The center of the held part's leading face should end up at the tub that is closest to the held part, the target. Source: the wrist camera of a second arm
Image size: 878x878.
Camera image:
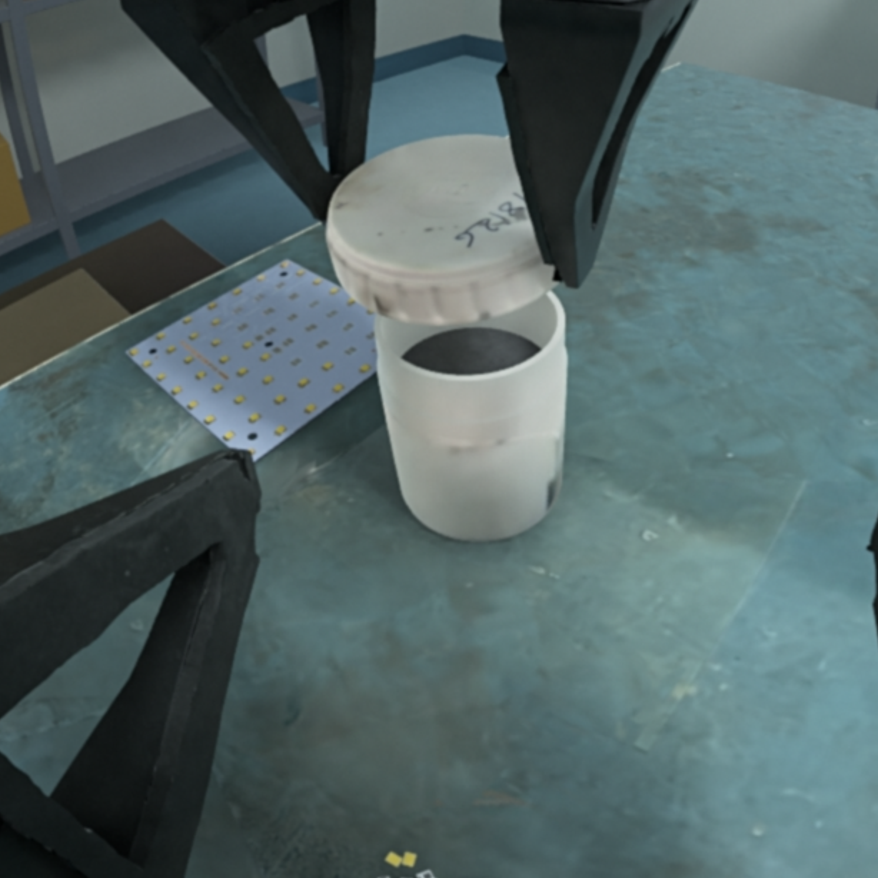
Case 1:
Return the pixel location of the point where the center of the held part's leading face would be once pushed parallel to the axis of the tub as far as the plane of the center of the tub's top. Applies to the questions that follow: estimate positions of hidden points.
(461, 326)
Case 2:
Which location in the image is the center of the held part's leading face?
(456, 243)
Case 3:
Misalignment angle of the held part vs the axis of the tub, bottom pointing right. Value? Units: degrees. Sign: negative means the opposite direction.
4
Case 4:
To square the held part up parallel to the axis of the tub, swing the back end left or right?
Right
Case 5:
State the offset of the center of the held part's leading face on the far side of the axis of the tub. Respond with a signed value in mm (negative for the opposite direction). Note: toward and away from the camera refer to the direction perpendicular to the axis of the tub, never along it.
-4.0
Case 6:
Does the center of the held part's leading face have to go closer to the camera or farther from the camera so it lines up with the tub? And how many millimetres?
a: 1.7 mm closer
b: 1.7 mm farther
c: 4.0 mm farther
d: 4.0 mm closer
c
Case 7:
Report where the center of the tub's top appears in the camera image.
(469, 317)
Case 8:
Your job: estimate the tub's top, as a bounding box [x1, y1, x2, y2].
[374, 267, 564, 379]
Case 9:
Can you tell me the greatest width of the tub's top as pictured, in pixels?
191
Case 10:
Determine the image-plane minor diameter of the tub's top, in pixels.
113
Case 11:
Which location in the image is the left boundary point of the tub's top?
(373, 322)
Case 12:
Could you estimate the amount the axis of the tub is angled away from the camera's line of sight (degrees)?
54
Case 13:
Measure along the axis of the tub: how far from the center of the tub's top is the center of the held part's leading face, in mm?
26.2 mm
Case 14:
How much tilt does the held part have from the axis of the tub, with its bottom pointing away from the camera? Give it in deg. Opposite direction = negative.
6
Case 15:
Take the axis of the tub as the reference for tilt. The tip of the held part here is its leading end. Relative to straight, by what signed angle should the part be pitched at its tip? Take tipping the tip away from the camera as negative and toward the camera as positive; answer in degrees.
+6°
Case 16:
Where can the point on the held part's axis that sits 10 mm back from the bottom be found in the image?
(452, 210)
